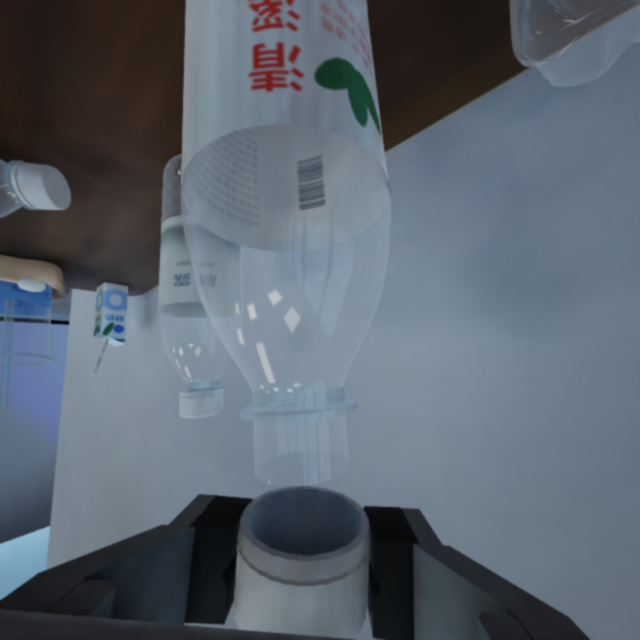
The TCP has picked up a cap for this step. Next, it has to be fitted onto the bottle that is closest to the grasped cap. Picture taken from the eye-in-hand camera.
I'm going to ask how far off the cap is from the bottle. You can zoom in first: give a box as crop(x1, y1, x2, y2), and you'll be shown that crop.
crop(130, 250, 450, 570)
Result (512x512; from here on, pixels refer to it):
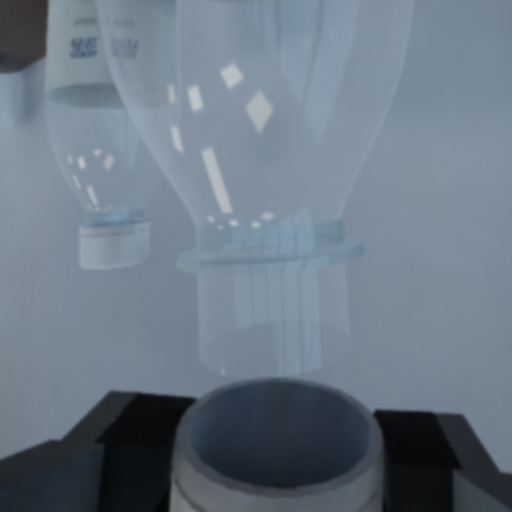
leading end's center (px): (280, 423)
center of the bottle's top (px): (272, 258)
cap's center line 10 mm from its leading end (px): (276, 497)
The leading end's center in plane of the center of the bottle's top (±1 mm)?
no
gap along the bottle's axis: 23 mm
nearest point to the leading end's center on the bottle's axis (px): (279, 398)
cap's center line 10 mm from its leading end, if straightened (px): (284, 498)
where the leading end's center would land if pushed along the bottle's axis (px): (272, 266)
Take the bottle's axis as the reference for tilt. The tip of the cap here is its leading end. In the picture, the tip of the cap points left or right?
right
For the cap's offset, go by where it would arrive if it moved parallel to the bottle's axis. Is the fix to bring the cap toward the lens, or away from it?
Away from the lens, 8 mm.
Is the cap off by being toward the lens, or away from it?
Toward the lens, 8 mm.
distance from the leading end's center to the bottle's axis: 8 mm
